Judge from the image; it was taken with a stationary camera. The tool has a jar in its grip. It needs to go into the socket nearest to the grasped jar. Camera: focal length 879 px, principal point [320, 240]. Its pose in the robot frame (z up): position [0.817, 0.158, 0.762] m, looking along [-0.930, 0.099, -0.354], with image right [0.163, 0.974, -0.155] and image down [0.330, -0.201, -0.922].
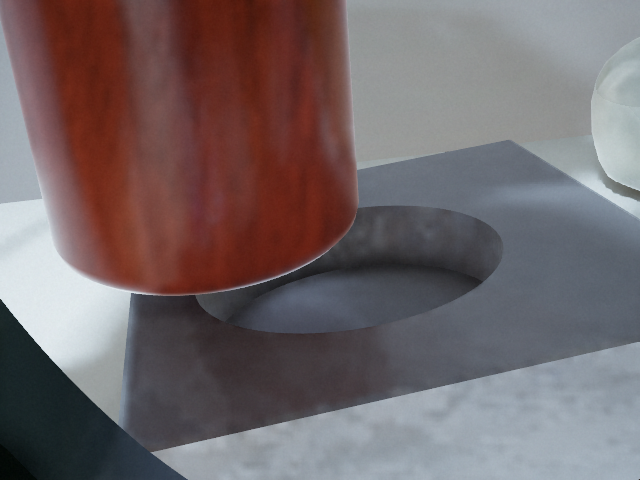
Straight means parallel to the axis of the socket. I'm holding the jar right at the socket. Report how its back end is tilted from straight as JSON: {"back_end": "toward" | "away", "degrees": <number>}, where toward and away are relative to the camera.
{"back_end": "toward", "degrees": 6}
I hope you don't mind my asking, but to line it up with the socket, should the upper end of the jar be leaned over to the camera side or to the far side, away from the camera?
Far side
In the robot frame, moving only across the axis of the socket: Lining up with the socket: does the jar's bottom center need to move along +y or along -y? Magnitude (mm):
30.1 mm +y
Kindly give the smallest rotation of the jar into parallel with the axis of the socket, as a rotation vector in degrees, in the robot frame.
[4, -6, 0]
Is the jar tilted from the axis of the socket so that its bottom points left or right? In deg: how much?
4 deg left
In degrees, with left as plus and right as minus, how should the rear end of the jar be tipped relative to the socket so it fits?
+4°
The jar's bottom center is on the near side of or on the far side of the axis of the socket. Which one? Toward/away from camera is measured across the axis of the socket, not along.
Far side
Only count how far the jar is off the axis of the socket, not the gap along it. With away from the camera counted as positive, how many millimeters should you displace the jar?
-9.1 mm
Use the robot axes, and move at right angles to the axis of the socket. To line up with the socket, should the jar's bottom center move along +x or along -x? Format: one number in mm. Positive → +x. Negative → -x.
10.7
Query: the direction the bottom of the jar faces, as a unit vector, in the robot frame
[-0.11, -0.06, -0.99]
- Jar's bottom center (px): [209, 226]
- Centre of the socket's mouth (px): [346, 259]
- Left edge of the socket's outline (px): [194, 288]
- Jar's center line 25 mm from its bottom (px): [195, 128]
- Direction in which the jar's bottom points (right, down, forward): [0.07, 0.89, 0.45]
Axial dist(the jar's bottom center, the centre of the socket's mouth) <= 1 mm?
No
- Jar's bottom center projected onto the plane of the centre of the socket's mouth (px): [219, 269]
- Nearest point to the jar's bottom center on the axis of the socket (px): [339, 215]
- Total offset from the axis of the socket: 31.9 mm
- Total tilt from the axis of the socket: 7 deg
